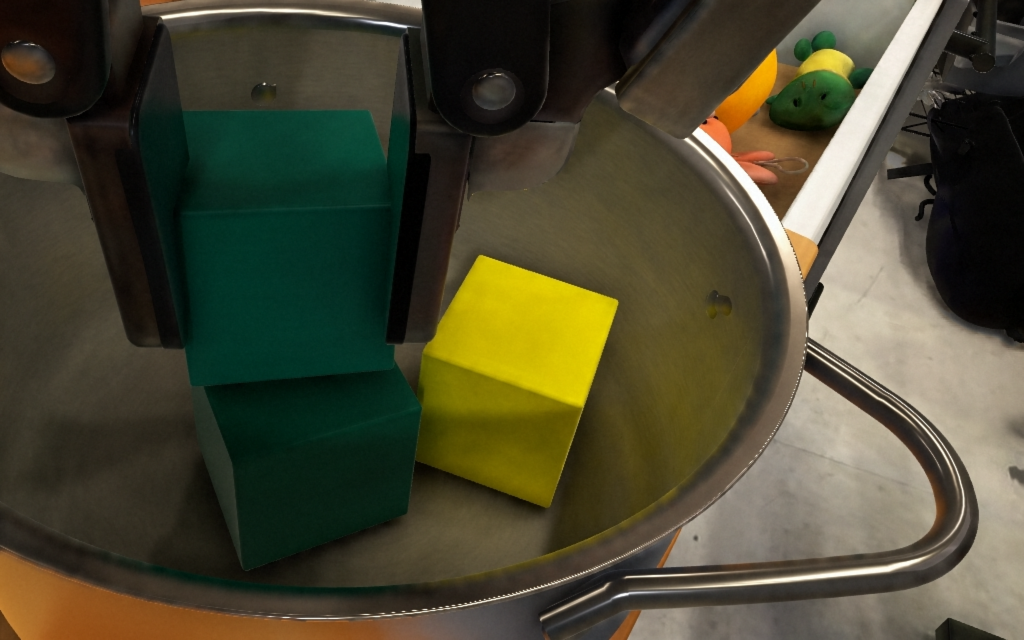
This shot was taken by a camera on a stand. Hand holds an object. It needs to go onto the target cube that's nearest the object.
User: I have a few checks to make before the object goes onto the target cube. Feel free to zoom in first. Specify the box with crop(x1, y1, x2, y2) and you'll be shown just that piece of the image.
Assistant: crop(90, 140, 530, 580)
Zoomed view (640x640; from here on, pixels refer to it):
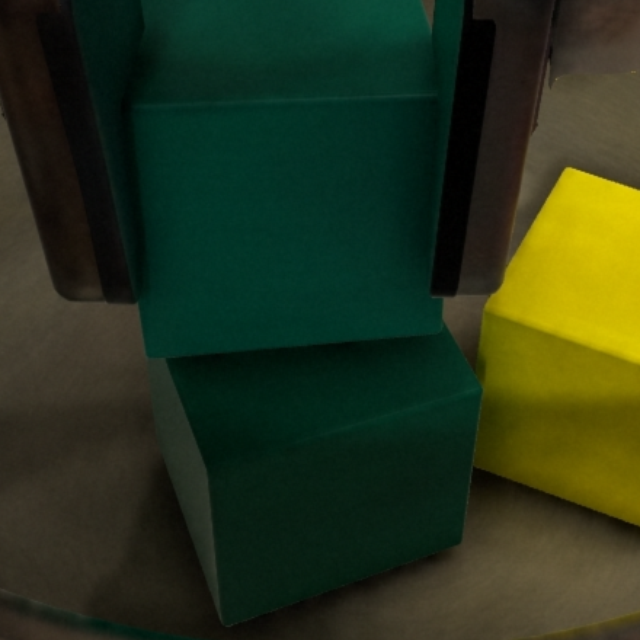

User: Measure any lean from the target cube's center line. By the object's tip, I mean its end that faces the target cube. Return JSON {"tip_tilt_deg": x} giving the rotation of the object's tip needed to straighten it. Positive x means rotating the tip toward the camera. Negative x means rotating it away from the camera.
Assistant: {"tip_tilt_deg": -5}

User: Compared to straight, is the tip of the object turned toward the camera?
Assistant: Yes

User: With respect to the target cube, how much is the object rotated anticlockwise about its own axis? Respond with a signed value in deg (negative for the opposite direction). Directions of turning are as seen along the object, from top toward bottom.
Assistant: -14

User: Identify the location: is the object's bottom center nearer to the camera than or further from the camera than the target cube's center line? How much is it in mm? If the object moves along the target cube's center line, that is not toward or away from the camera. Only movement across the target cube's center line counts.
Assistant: further, 7 mm

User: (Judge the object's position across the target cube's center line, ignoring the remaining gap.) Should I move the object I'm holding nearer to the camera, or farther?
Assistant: I should move it nearer.

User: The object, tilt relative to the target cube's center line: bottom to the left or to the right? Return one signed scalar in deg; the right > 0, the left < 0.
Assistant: 1

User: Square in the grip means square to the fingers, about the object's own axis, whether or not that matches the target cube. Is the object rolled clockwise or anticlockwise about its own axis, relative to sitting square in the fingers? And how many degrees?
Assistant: anticlockwise, 7°

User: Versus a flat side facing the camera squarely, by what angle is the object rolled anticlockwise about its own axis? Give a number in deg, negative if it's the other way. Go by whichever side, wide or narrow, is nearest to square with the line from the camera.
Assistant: 2

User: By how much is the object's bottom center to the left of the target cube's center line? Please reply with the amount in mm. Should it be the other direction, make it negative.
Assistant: 2

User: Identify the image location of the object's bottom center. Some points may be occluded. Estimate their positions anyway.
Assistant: [289, 260]

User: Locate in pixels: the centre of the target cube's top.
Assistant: [306, 329]

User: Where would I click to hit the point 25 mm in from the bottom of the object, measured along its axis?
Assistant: [278, 59]

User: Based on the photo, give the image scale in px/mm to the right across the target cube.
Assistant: 9.5

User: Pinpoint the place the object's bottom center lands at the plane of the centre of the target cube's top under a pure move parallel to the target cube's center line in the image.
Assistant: [289, 281]
